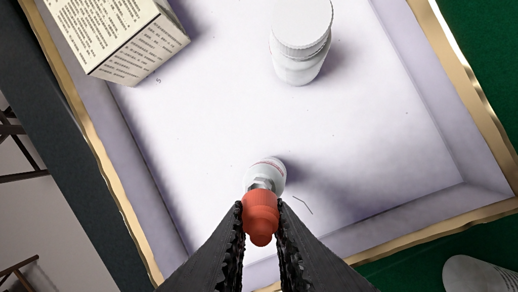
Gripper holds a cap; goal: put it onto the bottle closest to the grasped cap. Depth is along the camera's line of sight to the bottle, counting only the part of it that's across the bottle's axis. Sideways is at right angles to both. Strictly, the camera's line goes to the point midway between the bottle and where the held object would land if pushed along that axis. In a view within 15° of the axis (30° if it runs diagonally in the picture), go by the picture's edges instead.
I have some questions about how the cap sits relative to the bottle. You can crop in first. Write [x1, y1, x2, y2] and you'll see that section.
[230, 180, 330, 280]
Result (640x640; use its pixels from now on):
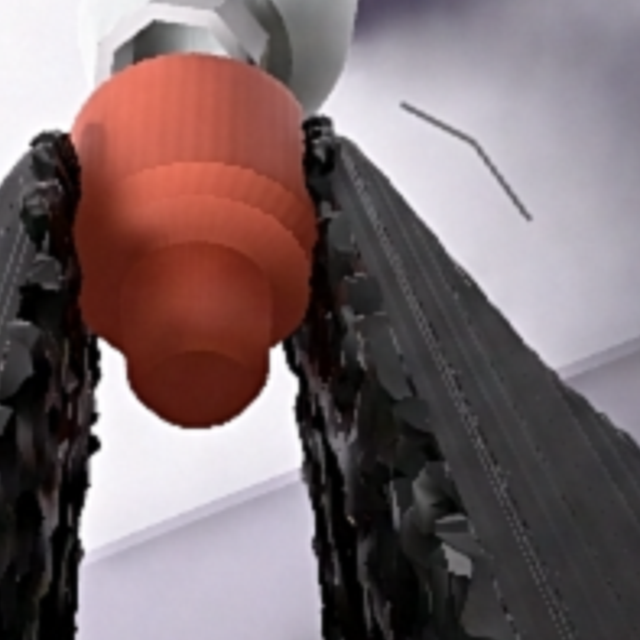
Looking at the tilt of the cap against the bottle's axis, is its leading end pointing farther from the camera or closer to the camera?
closer
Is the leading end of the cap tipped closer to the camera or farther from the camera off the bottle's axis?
closer
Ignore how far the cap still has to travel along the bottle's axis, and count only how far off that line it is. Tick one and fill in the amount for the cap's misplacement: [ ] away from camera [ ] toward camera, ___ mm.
Away from camera, 0.9 mm
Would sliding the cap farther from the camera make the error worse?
Yes
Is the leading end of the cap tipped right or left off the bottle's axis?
left
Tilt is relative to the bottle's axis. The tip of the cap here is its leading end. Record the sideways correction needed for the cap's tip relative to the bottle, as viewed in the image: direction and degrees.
Right, 17.5°
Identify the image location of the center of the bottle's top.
(173, 87)
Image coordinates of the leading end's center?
(190, 155)
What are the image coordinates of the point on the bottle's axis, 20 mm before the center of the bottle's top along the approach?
(123, 177)
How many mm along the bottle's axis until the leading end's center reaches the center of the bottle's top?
8.8 mm
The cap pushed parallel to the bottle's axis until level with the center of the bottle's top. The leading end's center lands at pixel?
(207, 118)
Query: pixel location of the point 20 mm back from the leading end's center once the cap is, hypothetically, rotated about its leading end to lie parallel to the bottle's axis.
(138, 274)
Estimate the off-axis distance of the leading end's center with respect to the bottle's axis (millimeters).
3.7 mm
